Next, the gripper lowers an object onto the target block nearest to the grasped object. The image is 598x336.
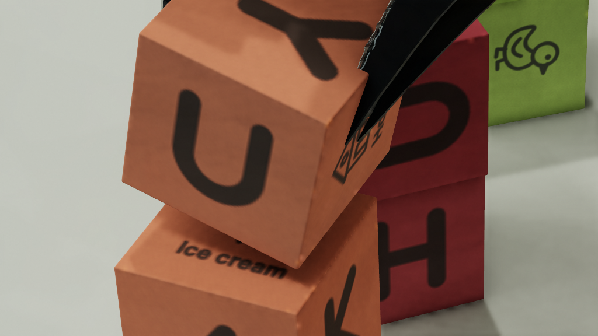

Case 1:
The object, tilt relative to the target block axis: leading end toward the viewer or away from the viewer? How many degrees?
10.1° away
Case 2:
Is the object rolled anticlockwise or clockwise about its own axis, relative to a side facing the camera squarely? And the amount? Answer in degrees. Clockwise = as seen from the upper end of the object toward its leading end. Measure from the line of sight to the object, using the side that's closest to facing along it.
21.8° clockwise
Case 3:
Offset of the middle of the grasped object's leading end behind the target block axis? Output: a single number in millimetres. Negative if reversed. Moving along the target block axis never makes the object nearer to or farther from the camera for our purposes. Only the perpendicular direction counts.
8
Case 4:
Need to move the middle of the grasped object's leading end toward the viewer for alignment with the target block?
yes
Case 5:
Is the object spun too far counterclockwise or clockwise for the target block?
Clockwise
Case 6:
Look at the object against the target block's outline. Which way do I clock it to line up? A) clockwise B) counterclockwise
B
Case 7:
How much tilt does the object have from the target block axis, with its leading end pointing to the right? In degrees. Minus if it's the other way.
-10.0
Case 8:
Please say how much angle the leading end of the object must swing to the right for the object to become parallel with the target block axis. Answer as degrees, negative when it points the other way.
10.0
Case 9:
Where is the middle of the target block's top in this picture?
[247, 231]
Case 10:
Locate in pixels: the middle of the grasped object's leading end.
[257, 166]
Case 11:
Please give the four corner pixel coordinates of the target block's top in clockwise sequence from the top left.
[202, 155], [378, 196], [297, 315], [111, 267]
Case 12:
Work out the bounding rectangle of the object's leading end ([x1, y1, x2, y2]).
[120, 70, 389, 271]
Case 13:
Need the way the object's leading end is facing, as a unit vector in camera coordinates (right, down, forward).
[-0.14, 0.69, 0.71]
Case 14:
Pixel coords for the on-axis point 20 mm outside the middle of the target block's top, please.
[242, 166]
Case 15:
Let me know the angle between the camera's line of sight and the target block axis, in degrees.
52.2
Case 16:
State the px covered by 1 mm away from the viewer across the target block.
2.5
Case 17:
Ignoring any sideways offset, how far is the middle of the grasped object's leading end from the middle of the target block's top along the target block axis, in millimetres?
14 mm
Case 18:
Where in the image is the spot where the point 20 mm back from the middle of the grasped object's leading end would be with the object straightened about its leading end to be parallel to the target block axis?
[252, 100]
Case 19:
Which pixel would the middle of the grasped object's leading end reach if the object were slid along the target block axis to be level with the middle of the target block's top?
[260, 209]
